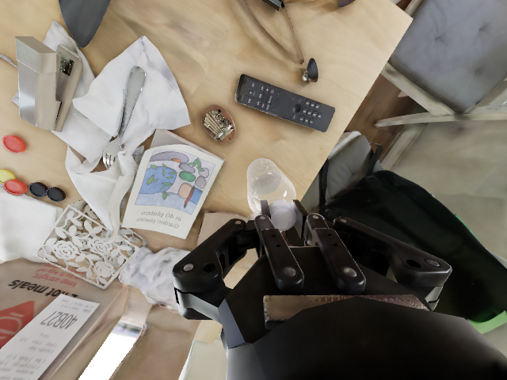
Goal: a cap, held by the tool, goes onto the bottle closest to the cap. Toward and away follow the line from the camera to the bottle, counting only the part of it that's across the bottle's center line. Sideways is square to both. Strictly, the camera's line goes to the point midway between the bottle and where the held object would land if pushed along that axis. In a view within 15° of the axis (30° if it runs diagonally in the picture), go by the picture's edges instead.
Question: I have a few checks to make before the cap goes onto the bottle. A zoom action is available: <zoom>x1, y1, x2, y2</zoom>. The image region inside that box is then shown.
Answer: <zoom>230, 170, 330, 270</zoom>
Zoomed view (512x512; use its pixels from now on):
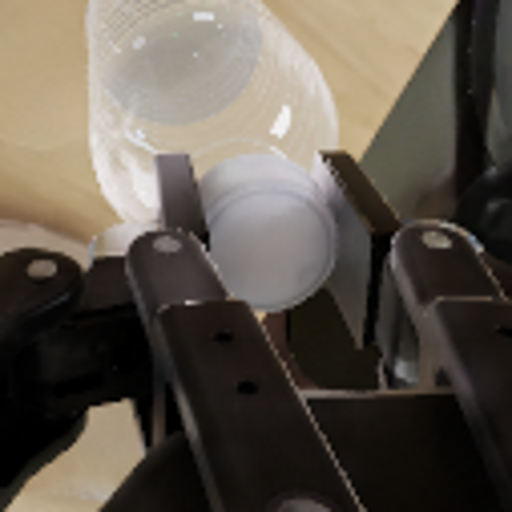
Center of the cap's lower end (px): (254, 221)
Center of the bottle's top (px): (236, 199)
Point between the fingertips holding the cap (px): (247, 194)
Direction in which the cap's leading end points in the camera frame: [-0.02, -0.31, 0.95]
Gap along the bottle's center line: 14.2 mm
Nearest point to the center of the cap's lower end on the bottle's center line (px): (248, 230)
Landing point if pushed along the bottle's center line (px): (241, 190)
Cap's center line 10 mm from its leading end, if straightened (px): (264, 245)
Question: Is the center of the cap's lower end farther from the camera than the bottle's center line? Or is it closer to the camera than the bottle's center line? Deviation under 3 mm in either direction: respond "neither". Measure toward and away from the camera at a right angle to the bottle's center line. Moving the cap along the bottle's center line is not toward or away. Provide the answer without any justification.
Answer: neither
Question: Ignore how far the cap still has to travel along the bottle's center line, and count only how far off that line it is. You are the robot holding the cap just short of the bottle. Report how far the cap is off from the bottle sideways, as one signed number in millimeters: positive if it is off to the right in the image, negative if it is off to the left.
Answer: +1.6 mm
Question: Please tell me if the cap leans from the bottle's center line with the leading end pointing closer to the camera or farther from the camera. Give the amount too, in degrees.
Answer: 1 degree farther
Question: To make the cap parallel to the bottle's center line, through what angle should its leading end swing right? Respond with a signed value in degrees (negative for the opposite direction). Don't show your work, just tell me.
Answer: -1
